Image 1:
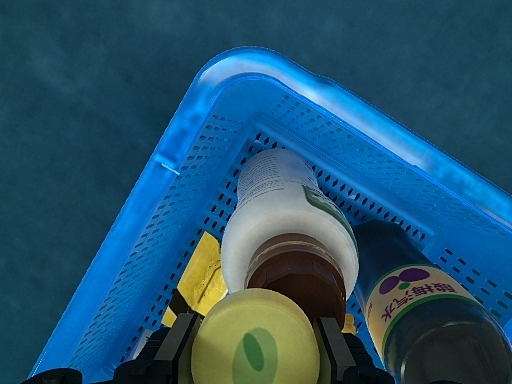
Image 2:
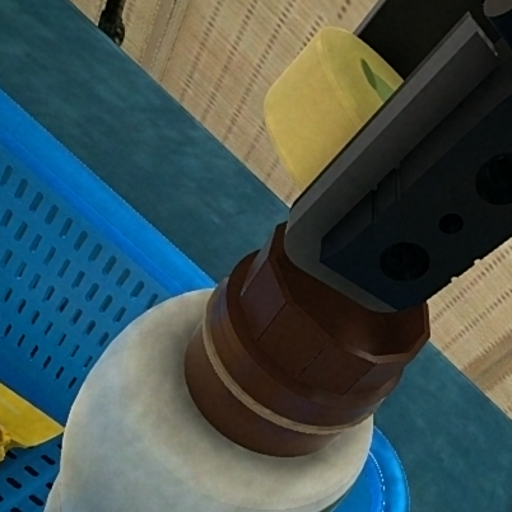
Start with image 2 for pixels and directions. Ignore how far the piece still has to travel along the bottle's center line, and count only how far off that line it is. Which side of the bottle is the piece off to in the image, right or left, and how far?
Left, 11.8 mm
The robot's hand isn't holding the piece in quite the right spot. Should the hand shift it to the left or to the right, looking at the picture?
It should shift it to the right.
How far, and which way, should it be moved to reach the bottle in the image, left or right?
11.8 mm right
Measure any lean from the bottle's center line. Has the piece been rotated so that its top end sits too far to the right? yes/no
yes
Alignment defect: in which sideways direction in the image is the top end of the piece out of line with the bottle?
Right
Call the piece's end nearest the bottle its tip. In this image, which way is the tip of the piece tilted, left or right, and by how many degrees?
Left, 10 degrees
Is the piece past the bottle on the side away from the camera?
Yes
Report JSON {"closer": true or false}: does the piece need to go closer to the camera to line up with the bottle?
{"closer": true}
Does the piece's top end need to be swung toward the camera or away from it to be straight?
The top end needs to be swung toward the camera.
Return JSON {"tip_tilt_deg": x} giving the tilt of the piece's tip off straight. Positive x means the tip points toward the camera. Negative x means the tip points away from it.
{"tip_tilt_deg": 5}
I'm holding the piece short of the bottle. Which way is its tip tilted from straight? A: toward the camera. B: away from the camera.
A
